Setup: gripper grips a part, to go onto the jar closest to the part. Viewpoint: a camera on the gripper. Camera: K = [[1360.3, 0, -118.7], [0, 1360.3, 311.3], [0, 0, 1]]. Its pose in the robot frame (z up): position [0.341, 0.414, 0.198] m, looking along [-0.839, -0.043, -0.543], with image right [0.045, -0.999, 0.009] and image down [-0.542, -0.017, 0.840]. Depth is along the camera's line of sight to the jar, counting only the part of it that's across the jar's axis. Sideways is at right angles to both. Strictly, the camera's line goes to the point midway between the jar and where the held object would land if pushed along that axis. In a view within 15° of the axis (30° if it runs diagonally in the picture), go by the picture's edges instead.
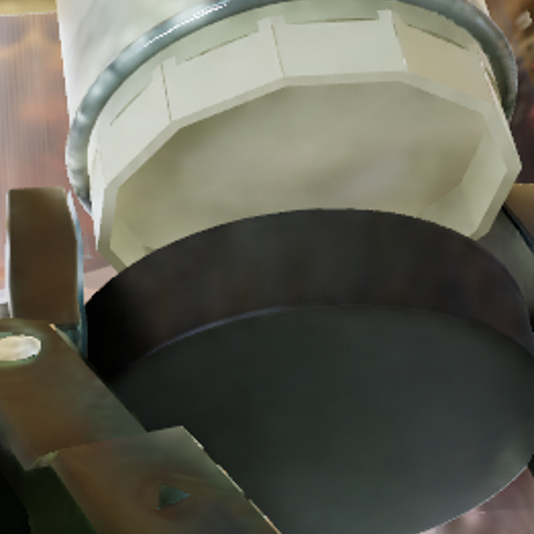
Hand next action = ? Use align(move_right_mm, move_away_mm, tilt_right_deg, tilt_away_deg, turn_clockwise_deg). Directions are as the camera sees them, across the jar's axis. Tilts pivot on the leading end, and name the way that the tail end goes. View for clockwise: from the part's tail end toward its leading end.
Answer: align(5.0, -11.9, 0, 6, 0)
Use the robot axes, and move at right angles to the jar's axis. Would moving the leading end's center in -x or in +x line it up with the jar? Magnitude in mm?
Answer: +x, 12.9 mm
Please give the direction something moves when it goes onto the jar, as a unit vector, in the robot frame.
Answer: [0.00, 0.00, -1.00]
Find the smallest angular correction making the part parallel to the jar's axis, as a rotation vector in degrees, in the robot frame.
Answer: [3, -5, 0]
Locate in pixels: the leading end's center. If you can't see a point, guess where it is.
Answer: [283, 360]
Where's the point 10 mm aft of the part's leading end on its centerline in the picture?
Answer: [297, 436]
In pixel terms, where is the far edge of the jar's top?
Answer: [319, 313]
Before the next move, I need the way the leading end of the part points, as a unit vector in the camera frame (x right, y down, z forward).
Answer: [0.03, -0.78, 0.62]
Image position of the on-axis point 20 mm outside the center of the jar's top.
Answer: [336, 370]
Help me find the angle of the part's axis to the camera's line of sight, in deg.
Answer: 55°
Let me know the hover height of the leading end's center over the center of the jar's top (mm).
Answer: 11.1 mm
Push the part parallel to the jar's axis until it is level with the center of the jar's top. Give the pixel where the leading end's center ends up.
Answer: [267, 278]
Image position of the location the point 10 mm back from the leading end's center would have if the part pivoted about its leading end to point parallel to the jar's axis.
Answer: [299, 440]
